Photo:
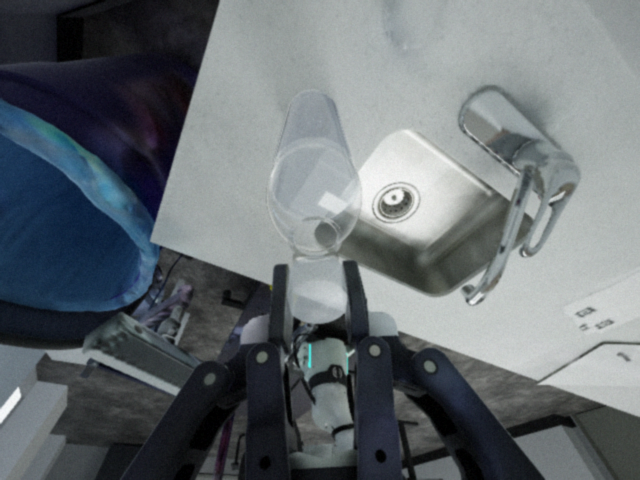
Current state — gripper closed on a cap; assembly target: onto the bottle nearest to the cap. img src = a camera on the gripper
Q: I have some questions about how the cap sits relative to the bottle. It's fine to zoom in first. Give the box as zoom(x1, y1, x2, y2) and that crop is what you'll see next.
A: zoom(250, 180, 420, 350)
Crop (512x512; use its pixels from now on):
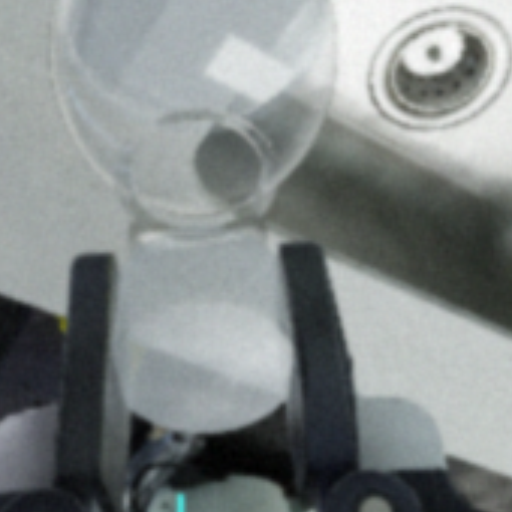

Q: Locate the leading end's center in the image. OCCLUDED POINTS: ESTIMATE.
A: (202, 295)

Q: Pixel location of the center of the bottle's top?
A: (196, 182)

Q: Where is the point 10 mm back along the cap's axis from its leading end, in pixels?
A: (203, 336)

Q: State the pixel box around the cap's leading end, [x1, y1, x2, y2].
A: [115, 225, 287, 356]

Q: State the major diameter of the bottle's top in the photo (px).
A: 165

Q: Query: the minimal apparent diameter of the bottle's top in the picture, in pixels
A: 126

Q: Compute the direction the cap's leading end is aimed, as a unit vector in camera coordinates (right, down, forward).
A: [-0.03, -0.54, 0.84]

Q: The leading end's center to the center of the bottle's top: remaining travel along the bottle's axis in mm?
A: 29.8 mm

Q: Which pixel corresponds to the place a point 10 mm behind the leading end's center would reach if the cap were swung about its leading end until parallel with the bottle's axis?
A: (203, 341)

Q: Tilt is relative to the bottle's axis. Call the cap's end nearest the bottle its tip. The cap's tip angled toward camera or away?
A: away
